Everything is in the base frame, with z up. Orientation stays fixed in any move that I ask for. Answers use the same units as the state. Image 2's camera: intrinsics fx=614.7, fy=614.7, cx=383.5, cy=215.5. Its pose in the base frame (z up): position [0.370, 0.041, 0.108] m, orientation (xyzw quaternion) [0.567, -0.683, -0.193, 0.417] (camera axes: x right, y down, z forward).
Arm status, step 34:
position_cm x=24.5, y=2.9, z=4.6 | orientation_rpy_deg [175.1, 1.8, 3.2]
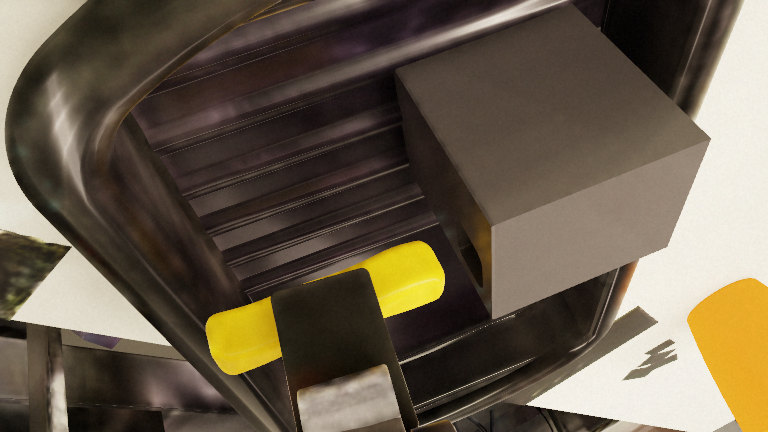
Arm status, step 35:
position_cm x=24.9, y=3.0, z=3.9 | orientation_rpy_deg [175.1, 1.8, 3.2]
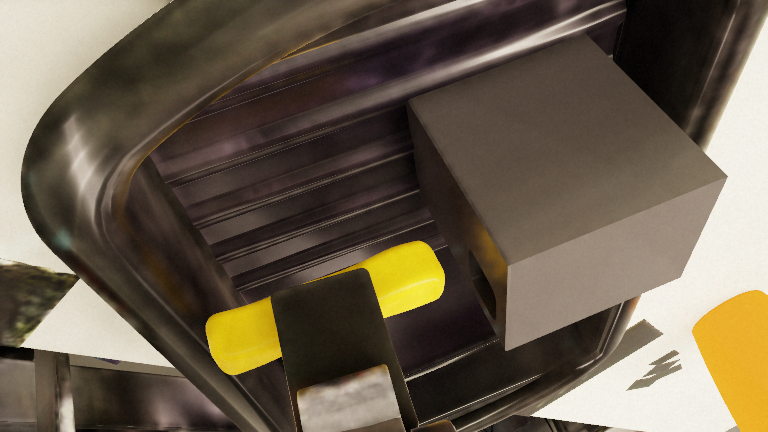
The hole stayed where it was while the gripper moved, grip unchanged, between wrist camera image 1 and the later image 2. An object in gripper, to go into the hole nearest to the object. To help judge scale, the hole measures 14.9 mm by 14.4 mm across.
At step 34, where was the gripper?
x=24.5, y=2.9, z=4.6
